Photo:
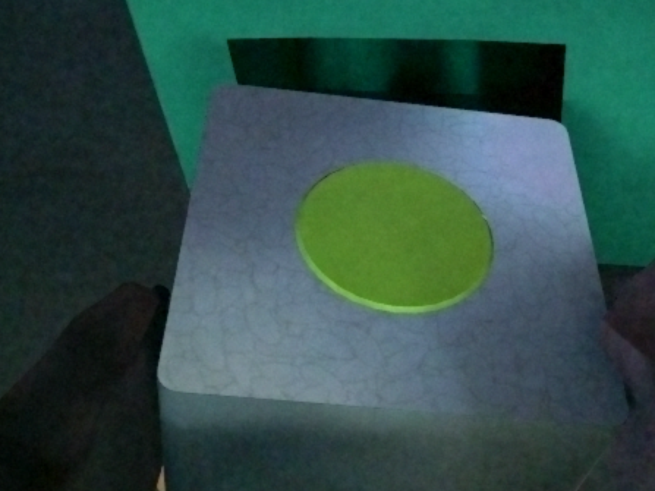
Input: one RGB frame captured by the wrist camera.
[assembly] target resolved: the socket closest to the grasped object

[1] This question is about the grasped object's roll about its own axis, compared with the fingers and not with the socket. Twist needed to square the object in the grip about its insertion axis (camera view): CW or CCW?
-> CCW

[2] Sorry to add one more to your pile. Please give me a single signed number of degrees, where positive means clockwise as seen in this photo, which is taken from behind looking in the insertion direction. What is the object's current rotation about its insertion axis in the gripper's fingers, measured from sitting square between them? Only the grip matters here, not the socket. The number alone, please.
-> 10

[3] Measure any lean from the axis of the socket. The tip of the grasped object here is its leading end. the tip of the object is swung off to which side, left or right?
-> left

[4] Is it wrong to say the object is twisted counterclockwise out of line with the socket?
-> Yes
